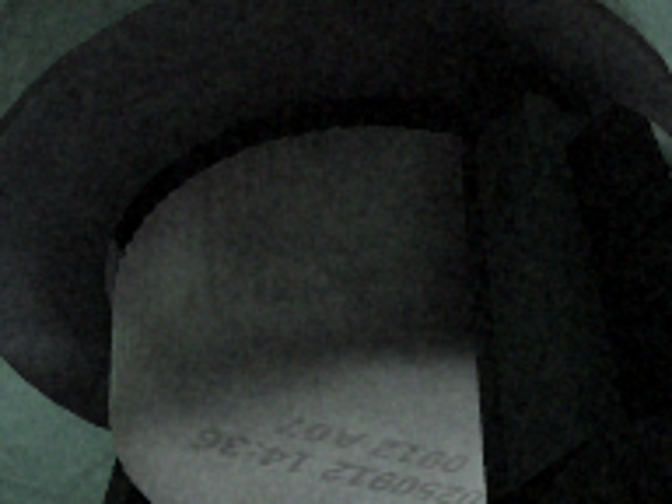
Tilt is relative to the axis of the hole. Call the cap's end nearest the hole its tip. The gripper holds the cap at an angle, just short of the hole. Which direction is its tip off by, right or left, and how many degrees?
Right, 3.2 degrees
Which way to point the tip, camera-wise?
Toward the camera.
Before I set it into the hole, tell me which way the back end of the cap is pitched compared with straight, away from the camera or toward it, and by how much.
Toward the camera by 3.4°
